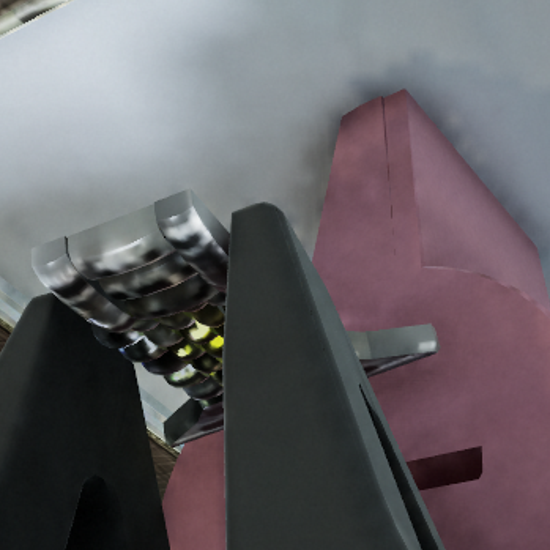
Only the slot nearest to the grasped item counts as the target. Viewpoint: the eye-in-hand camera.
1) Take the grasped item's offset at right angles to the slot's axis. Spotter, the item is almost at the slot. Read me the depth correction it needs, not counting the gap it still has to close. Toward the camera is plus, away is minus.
+2.7 mm
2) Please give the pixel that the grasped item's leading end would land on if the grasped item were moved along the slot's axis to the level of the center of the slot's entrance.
(358, 440)
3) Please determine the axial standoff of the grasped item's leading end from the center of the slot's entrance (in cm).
1.15
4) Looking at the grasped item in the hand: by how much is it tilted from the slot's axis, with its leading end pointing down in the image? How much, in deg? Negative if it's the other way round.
-3
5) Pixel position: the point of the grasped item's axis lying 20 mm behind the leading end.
(200, 328)
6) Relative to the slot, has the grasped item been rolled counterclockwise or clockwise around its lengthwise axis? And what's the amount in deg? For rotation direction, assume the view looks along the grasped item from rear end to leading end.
10° counterclockwise
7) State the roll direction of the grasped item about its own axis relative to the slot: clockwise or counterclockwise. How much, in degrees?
10° counterclockwise
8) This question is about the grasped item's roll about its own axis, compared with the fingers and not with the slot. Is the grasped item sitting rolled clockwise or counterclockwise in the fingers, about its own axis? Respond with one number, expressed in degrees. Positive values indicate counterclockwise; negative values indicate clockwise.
1
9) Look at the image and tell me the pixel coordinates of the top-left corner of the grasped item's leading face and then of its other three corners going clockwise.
(170, 425), (434, 328), (442, 353), (173, 449)
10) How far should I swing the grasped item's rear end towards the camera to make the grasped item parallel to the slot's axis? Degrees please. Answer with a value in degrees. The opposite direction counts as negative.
-17
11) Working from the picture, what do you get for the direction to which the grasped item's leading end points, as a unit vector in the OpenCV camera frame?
[0.48, 0.44, 0.76]
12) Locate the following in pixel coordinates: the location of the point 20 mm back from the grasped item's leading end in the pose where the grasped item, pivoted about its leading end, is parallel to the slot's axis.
(172, 291)
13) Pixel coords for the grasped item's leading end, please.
(297, 391)
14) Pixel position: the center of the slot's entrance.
(345, 489)
